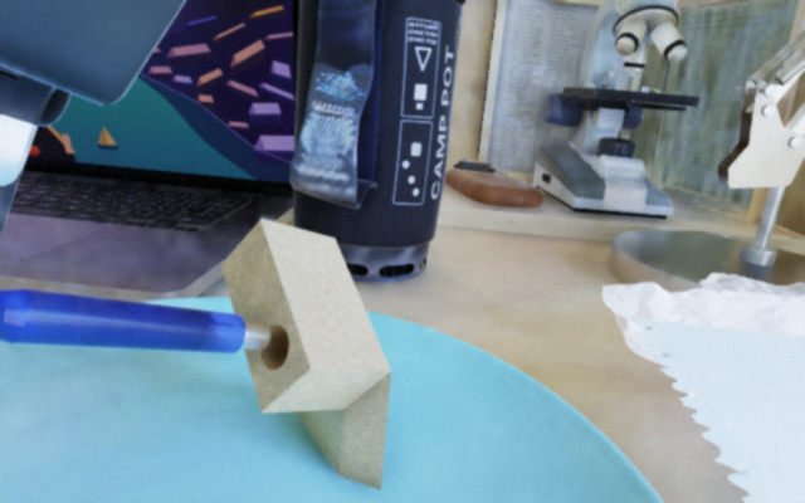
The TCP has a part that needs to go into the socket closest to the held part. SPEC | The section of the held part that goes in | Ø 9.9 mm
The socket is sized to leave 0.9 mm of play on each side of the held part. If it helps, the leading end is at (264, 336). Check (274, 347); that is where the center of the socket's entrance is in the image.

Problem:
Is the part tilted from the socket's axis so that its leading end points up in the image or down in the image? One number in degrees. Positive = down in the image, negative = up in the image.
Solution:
-0.1
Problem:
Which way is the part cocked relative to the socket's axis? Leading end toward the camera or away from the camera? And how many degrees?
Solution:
0.3° toward
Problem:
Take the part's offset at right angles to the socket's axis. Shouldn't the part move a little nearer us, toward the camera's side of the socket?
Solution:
Yes
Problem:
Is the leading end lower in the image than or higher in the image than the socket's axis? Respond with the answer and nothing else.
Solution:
higher
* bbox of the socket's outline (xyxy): [260, 324, 288, 370]
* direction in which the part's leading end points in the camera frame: [0.64, 0.18, 0.75]
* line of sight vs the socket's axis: 52.8°
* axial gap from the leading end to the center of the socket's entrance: 2 mm
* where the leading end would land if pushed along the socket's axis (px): (271, 337)
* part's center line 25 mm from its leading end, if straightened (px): (173, 329)
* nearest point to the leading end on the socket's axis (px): (268, 346)
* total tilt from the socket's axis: 0.3°
